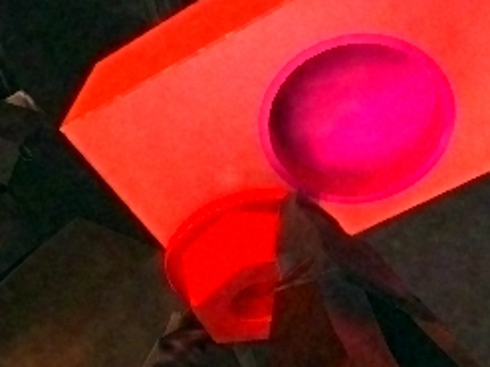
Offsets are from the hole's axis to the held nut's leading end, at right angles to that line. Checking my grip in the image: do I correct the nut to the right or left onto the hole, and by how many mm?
Right, 25.8 mm
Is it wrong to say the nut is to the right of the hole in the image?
Yes
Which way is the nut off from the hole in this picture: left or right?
left
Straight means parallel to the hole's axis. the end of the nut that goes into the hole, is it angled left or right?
left
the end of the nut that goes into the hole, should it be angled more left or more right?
right
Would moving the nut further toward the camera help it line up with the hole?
Yes
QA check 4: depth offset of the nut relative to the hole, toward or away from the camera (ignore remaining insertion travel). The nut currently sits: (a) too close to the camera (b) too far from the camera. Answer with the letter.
b
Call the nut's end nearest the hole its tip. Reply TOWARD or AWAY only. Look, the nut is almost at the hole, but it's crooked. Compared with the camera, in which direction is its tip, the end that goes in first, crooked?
TOWARD
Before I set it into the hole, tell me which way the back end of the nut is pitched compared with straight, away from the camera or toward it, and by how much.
Away from the camera by 11°
